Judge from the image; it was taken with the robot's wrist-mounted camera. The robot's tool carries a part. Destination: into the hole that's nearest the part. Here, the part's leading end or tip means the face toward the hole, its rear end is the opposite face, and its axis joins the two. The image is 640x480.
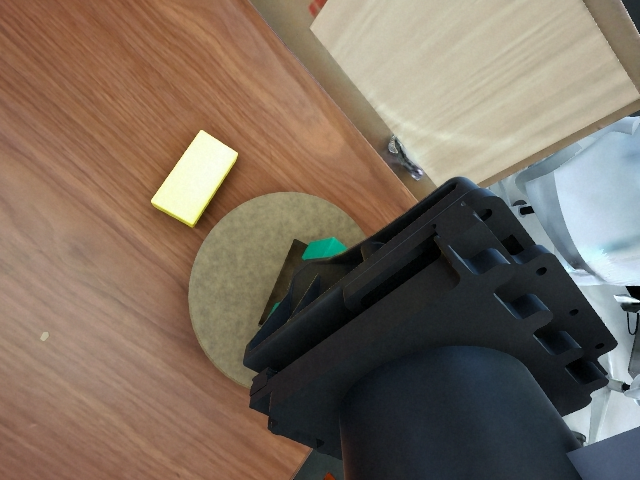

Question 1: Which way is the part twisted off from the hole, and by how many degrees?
Clockwise, 9°

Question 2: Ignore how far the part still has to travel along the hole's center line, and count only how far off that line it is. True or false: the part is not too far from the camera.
False

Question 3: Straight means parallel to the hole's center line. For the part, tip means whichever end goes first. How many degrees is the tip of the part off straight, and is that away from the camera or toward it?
8°, toward the camera
